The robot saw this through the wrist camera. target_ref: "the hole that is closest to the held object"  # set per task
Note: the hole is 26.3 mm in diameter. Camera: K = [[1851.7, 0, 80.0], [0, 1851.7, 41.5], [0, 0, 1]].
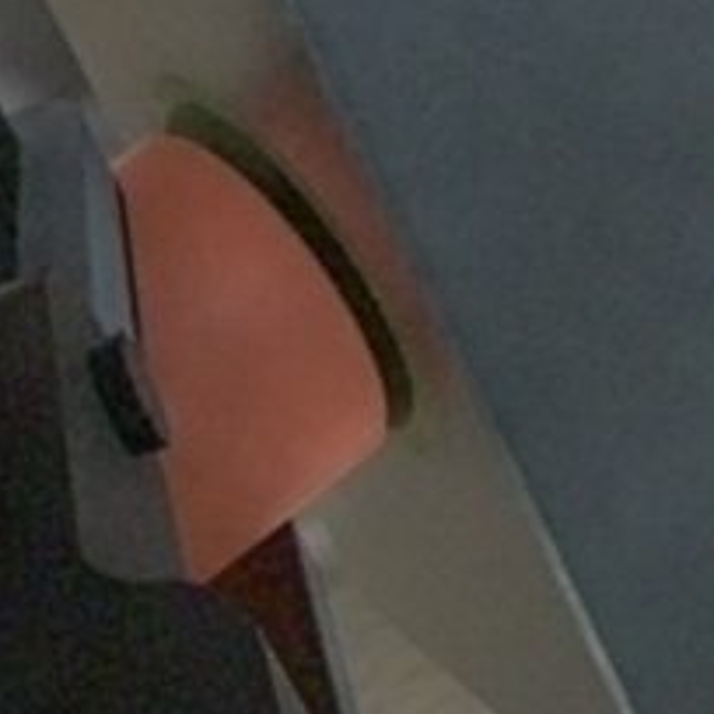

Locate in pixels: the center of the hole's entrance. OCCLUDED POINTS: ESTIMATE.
x=283, y=265

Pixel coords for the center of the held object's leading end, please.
x=258, y=292

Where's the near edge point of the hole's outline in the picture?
x=331, y=230

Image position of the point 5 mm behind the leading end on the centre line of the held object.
x=199, y=335

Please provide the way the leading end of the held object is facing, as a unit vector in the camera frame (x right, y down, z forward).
[0.79, -0.52, 0.32]

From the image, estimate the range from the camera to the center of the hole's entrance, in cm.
12.7 cm

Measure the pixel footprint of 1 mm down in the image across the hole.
15.0

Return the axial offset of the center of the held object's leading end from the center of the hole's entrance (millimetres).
2.9 mm

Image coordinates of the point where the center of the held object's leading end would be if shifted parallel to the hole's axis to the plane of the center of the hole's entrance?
x=292, y=267

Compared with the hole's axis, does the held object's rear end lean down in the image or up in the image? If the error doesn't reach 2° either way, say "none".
none

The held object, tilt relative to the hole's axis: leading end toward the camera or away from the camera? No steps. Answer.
away

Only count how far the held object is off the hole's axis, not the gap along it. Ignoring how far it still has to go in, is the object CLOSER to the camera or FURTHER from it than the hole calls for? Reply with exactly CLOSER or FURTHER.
CLOSER
